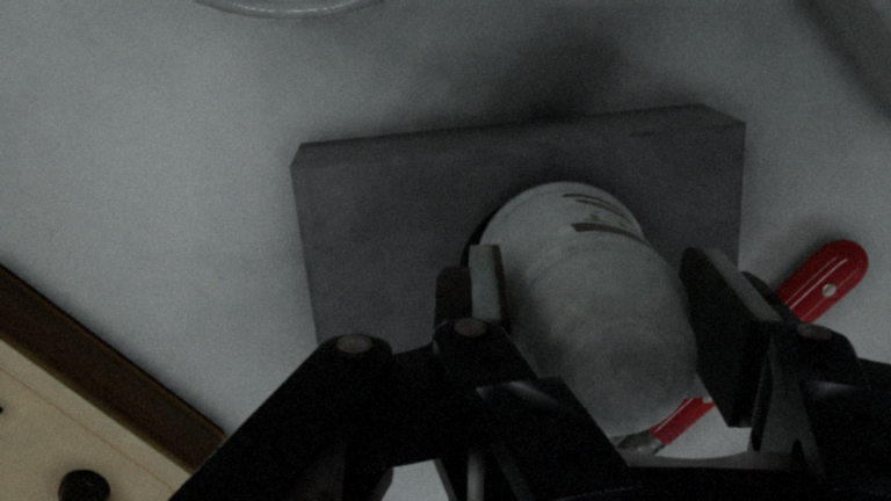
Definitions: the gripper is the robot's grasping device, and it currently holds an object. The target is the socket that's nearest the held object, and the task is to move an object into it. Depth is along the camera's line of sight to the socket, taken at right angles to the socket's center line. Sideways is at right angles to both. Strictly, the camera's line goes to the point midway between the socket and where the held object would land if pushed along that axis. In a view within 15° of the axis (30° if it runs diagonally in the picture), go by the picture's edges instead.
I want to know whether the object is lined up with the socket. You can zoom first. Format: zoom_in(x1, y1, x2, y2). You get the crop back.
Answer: zoom_in(330, 41, 790, 501)
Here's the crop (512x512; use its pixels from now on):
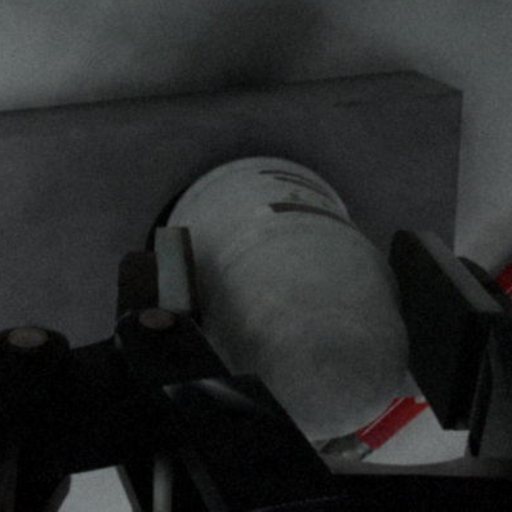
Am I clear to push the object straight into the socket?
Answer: Not yet. Tilt the object's rear end 7° away from the camera, pivoting on its leading end. Move the object 4.8 mm left and 2.7 mm away from the camera. Then push it straight in.
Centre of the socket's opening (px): (240,261)
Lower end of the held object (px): (257,250)
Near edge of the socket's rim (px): (195,180)
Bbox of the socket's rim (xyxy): [143, 168, 337, 348]
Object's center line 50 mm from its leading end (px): (300,324)
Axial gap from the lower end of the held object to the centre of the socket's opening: 4.4 mm
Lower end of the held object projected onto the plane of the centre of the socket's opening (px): (253,243)
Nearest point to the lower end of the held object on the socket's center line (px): (244,268)
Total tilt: 7°
